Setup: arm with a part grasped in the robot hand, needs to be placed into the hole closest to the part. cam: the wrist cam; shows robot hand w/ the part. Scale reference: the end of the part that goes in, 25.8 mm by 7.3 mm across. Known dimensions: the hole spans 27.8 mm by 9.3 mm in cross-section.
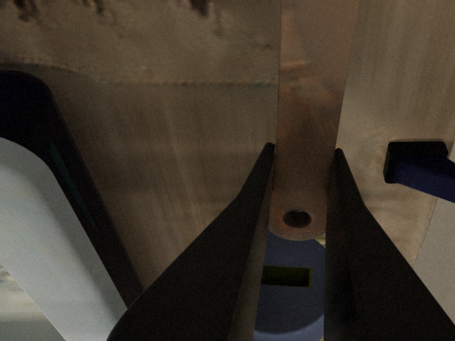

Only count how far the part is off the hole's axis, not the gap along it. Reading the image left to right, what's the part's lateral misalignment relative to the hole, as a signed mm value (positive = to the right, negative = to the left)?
+5.9 mm
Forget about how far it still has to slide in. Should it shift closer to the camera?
No
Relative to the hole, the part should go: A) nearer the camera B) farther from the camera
B
